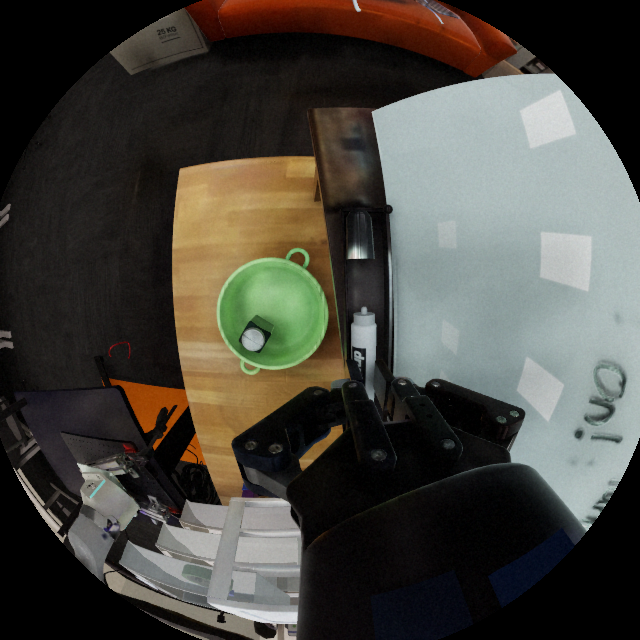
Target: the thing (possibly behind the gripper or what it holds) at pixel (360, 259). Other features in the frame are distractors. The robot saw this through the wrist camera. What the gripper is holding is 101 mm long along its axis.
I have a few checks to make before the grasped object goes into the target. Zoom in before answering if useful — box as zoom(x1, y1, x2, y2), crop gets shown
zoom(310, 220, 490, 400)
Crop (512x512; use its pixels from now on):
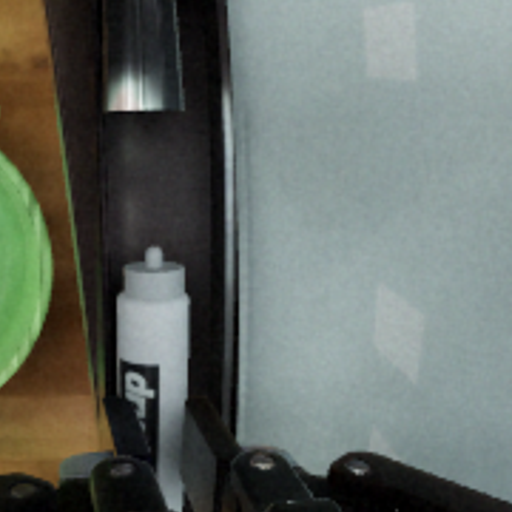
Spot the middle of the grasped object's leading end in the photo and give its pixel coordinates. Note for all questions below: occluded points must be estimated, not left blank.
(153, 246)
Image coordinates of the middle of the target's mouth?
(144, 111)
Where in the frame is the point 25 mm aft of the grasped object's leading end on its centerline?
(154, 346)
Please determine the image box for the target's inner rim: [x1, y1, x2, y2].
[110, 109, 177, 112]
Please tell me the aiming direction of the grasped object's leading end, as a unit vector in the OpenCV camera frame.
[-0.05, -0.98, -0.21]
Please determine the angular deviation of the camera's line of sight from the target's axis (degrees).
87
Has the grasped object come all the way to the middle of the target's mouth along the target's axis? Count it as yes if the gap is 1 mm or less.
no
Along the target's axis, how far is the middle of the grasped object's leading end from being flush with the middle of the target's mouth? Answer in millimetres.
32.0 mm
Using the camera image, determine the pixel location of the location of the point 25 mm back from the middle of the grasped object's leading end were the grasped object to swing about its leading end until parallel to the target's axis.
(153, 347)
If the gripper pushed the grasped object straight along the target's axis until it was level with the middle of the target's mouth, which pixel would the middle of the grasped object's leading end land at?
(150, 111)
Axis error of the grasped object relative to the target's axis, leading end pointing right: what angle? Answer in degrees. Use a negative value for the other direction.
0
